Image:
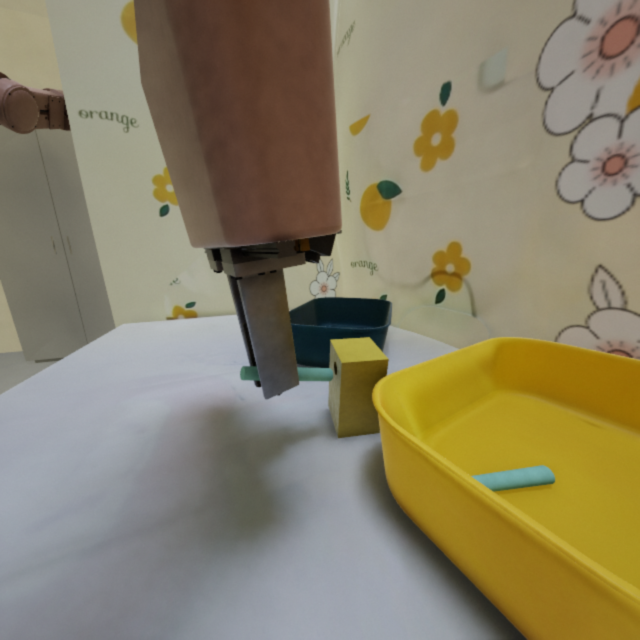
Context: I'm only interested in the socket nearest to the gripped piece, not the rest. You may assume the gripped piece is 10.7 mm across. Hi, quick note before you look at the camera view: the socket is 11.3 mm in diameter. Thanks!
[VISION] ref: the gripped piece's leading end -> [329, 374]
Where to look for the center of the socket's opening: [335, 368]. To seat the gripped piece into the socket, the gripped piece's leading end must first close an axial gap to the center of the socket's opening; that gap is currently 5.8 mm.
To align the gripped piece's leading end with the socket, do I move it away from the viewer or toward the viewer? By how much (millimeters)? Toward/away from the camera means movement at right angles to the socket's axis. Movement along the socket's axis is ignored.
Unclear from this view: somewhere between 6.0 mm toward and 11.0 mm away. A closer look or another angle would help.

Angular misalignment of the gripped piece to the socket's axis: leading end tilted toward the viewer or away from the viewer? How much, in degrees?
Away, 27 deg

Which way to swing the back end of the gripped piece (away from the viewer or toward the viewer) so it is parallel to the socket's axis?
Away

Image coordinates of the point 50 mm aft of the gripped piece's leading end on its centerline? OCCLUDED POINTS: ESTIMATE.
[274, 373]

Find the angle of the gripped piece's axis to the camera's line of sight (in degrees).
52 deg

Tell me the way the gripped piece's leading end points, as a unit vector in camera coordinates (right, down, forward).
[0.81, 0.14, 0.57]
